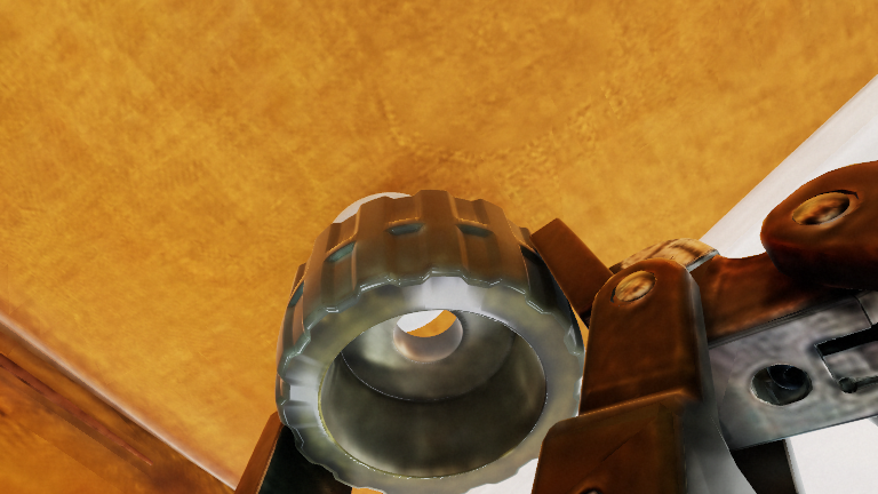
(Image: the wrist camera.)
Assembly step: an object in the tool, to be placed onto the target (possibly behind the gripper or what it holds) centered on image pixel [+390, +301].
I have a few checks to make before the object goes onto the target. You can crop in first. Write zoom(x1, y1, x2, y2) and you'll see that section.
zoom(230, 40, 640, 450)
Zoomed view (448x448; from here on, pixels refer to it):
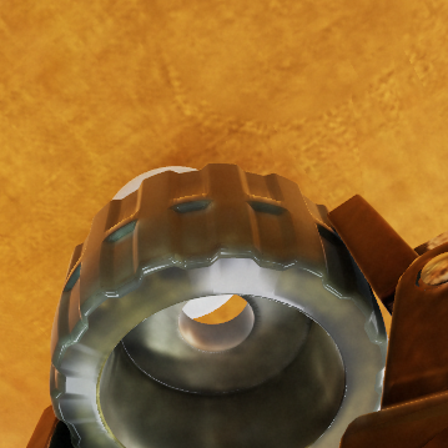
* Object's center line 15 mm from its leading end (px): (218, 339)

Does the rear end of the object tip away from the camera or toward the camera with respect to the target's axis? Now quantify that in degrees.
Away, 1.4°
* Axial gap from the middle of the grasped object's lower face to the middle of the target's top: 0.8 mm

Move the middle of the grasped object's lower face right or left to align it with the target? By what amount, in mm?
Left, 8.1 mm

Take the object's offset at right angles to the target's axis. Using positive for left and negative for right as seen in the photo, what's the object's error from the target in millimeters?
-8.1 mm

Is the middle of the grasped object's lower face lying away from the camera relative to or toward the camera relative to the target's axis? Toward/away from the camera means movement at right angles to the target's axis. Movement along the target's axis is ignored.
Away

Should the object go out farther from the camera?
No
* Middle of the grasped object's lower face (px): (213, 293)
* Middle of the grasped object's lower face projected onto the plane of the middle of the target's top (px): (213, 291)
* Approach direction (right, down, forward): [-0.07, -0.46, 0.89]
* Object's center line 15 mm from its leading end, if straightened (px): (217, 337)
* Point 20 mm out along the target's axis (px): (173, 346)
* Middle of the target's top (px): (175, 285)
